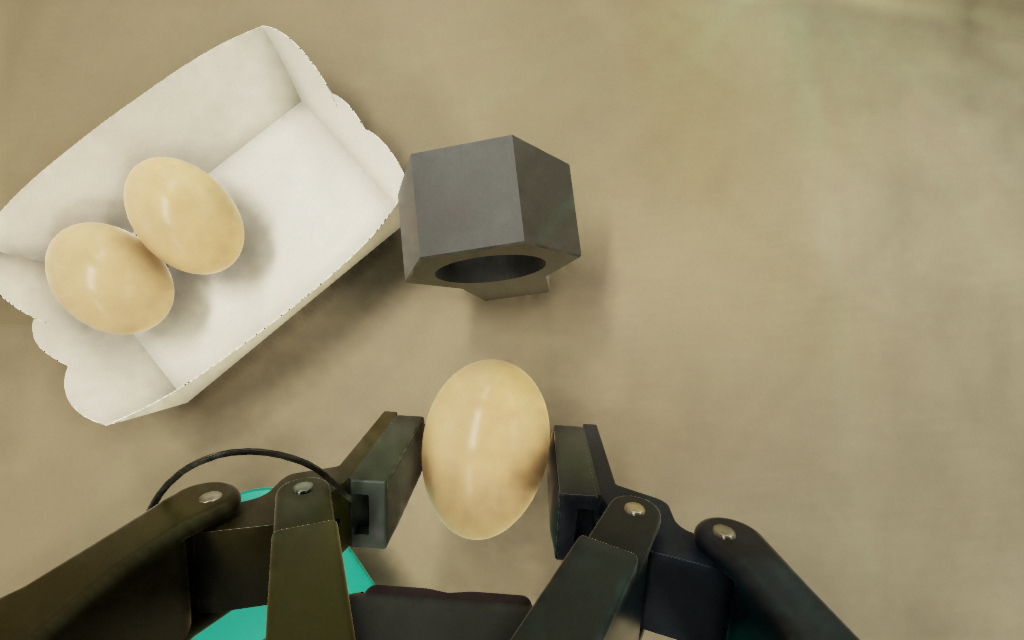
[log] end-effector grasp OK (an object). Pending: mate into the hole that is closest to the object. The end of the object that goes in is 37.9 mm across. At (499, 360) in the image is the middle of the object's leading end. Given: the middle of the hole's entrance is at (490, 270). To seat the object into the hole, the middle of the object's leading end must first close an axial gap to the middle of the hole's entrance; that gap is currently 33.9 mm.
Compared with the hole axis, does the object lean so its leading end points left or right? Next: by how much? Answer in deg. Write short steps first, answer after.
Leading end at (499, 360)
50 mm back along its center line: (476, 506)
If it were straight, that would be at (515, 515)
The difference has a component of 38.9 px left
At about 3.04 px/mm, that's 38.9 / 3.04 = 12.8 mm
Its back end leans asin(12.8 / 50) = 15° that way, so its leading end points right
Answer: 15° right
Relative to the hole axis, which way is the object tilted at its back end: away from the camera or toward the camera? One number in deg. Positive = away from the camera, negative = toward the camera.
9
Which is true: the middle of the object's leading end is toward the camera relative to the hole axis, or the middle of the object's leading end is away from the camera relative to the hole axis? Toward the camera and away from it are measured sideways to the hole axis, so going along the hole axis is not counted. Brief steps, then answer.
Leading end at (499, 360), hole at (490, 270)
Gap along the axis ≈ 33.9 mm
Pushed straight in, it lands at (488, 261)
Its miss has a component of 8.8 px toward the camera
Scale that way ≈ 0.67 px/mm
Offset = 8.8 / 0.67 = 13.1 mm
Answer: toward
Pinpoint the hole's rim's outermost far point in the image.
(492, 281)
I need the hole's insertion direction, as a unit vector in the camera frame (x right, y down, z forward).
[-0.11, -0.99, 0.12]
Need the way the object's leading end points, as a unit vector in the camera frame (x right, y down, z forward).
[0.15, -0.99, -0.02]
